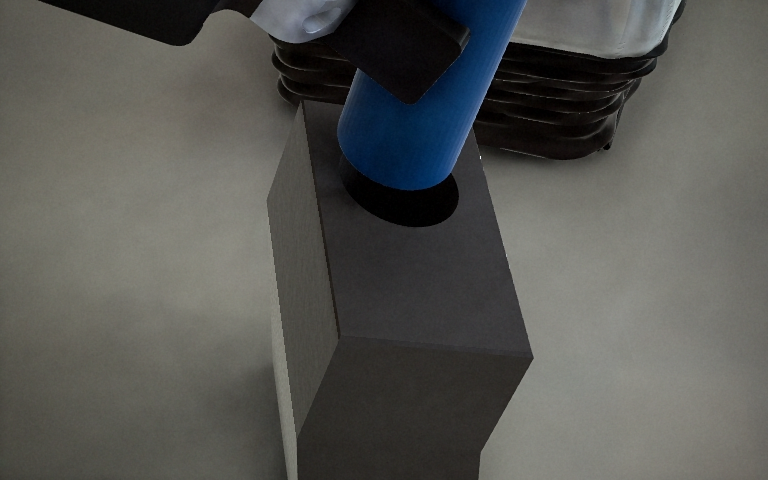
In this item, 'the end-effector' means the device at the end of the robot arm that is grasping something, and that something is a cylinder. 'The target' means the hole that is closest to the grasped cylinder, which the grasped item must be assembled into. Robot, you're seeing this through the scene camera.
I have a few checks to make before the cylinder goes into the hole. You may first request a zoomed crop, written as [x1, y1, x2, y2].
[250, 0, 620, 370]
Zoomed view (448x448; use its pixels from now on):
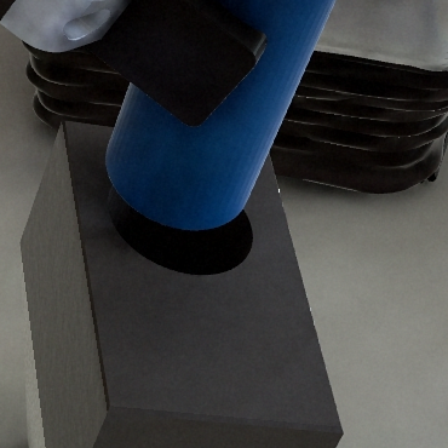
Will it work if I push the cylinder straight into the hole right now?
Not yet. Swing the cylinder's tail end 4° away from the camera, pivoting on its leading end. Shift the cylinder 4 mm right and 1 mm toward the camera. Then slide it straight in.
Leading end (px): (176, 175)
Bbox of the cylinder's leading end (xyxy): [104, 121, 247, 232]
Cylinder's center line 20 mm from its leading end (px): (206, 101)
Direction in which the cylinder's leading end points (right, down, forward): [-0.27, 0.64, 0.72]
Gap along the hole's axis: 9 mm
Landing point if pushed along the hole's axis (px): (162, 209)
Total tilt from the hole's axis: 4°
